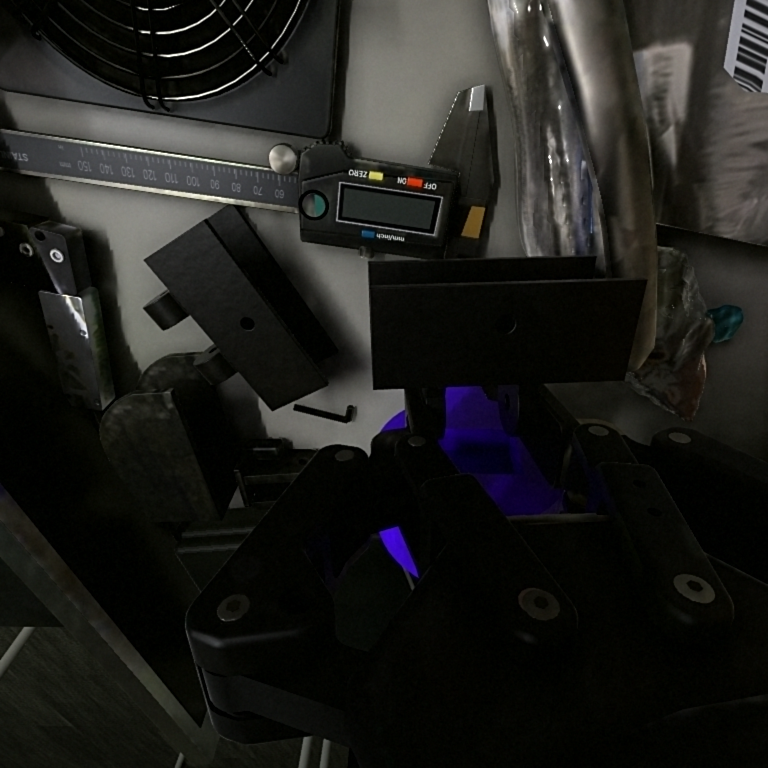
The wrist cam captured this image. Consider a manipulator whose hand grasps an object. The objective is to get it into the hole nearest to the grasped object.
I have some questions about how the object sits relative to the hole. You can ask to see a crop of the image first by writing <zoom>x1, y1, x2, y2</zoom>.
<zoom>260, 150, 670, 560</zoom>
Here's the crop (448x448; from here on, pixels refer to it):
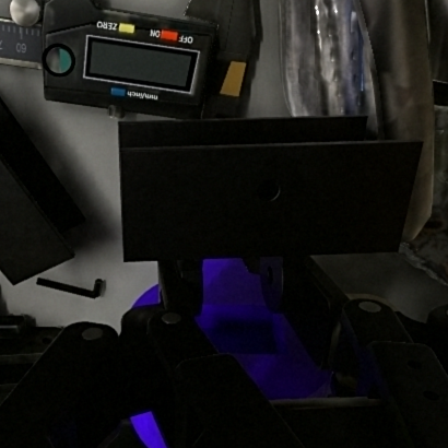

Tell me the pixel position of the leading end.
(231, 309)

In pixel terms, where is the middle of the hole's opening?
(228, 327)

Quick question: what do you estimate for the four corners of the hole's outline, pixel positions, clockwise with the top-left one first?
(174, 304), (275, 305), (289, 354), (175, 352)

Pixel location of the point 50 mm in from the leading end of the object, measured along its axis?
(243, 158)

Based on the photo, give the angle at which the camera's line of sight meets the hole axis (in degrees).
49°

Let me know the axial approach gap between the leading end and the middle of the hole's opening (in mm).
15.2 mm

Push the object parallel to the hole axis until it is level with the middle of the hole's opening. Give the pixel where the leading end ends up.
(228, 344)

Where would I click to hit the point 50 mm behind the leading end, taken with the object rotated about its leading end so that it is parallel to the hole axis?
(245, 165)

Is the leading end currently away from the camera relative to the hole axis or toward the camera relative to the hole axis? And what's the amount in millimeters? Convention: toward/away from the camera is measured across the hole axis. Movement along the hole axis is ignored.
Toward, 8.4 mm

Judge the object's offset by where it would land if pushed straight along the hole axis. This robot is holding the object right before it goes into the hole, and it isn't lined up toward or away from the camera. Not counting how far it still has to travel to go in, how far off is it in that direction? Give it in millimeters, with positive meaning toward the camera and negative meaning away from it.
+8.4 mm

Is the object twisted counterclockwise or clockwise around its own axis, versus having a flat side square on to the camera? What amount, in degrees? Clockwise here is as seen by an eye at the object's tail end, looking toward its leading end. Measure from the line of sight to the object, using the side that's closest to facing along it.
Counterclockwise, 14°

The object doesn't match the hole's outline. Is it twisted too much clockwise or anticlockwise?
anticlockwise

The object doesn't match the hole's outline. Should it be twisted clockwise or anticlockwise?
clockwise

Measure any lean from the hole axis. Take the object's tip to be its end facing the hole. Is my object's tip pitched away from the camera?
No.

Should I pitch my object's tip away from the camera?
Yes.
